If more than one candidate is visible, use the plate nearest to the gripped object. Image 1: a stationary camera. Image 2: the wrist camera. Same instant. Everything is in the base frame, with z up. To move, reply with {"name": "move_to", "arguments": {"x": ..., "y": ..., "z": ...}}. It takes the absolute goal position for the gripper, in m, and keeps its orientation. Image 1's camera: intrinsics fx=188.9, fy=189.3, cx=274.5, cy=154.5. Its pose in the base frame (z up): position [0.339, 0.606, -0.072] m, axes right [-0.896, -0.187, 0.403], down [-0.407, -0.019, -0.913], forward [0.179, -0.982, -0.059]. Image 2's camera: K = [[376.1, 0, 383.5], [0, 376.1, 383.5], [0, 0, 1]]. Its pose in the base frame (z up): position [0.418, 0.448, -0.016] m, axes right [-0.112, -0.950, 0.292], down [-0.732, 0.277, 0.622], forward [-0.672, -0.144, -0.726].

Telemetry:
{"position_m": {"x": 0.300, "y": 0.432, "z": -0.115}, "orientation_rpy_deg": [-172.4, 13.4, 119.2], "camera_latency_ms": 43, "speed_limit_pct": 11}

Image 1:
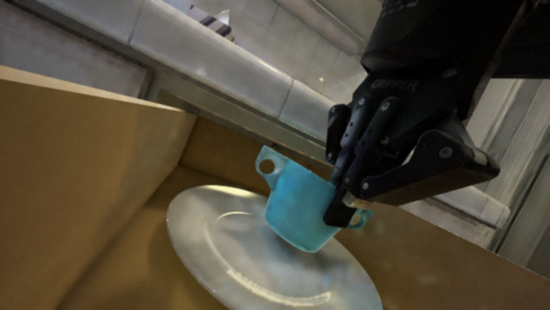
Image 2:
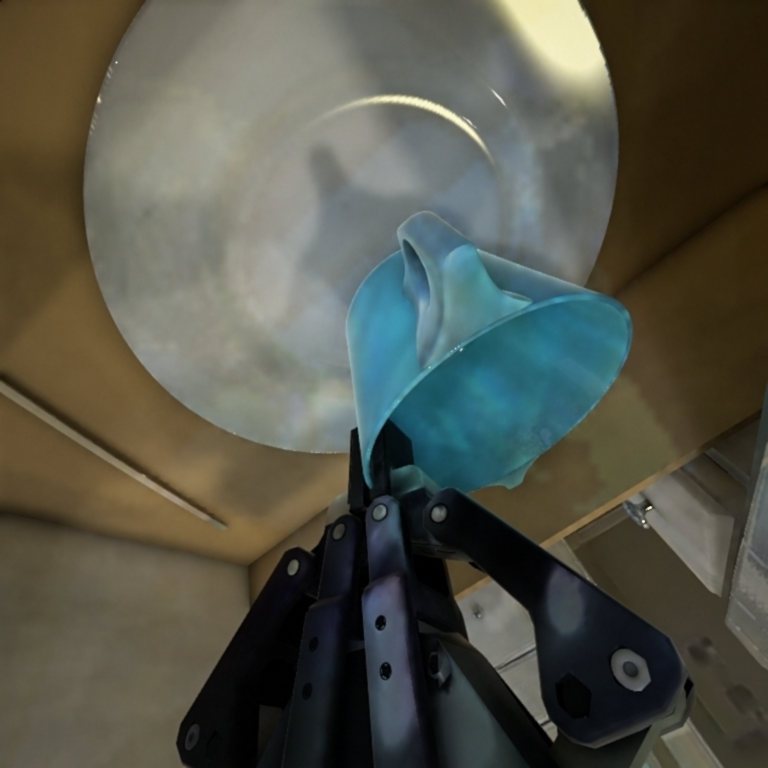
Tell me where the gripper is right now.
{"x": 0.300, "y": 0.432, "z": -0.115}
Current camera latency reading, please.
43 ms
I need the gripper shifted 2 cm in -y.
{"name": "move_to", "arguments": {"x": 0.300, "y": 0.412, "z": -0.115}}
